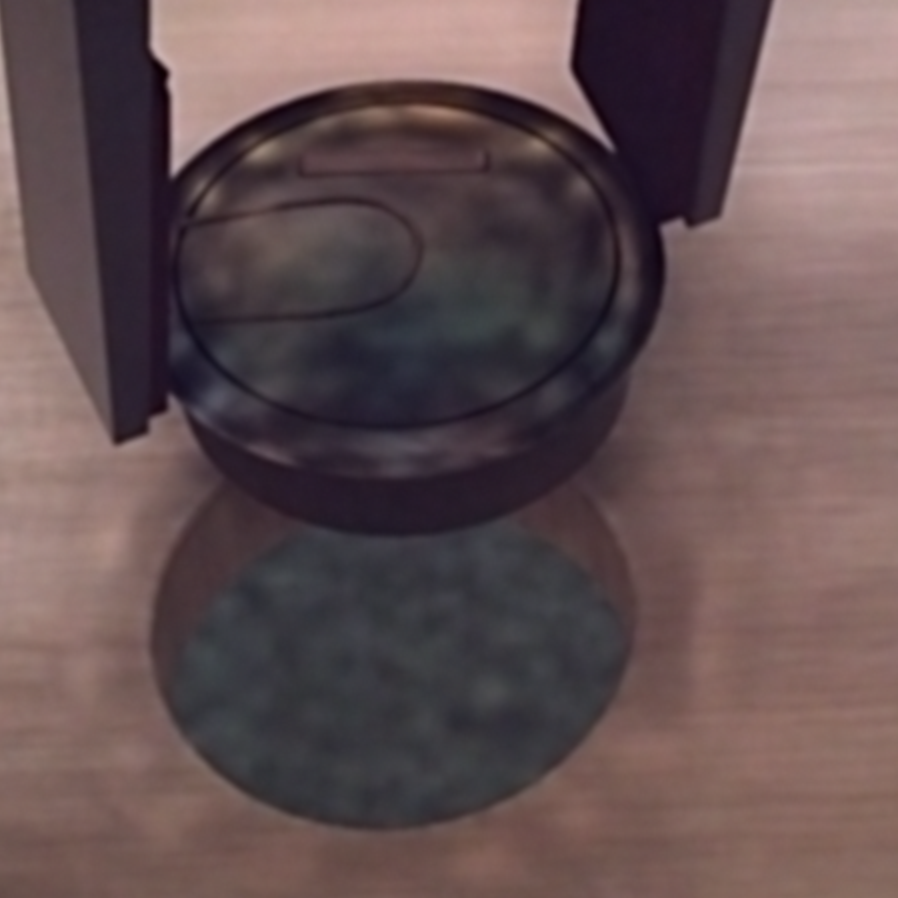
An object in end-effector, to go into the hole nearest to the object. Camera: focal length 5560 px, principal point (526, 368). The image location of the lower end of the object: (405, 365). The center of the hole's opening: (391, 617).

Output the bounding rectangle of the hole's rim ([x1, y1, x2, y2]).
[150, 415, 633, 829]
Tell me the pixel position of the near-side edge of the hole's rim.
(421, 826)
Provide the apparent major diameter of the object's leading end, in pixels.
455
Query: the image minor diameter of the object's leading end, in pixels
336
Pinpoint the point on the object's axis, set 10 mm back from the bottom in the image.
(399, 292)
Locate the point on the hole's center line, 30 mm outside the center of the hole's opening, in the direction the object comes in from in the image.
(363, 438)
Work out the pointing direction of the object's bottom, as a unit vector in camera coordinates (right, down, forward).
[0.04, 0.67, 0.74]
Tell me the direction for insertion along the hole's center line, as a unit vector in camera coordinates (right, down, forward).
[0.06, 0.56, 0.82]
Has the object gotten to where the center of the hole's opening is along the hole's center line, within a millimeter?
no
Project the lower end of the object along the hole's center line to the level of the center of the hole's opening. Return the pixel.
(414, 427)
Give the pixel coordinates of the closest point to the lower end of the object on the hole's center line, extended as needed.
(382, 557)
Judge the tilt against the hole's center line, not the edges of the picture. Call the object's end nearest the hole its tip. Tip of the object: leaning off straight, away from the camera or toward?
Toward
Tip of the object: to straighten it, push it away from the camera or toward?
Away
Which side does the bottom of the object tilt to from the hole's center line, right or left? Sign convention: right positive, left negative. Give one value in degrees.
-2
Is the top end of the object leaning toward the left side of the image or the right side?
Right side
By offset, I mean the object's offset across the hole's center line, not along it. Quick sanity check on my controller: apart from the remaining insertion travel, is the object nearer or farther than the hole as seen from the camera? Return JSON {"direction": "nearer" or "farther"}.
{"direction": "farther"}
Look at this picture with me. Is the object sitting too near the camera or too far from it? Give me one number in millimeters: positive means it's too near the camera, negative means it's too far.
-20.6 mm
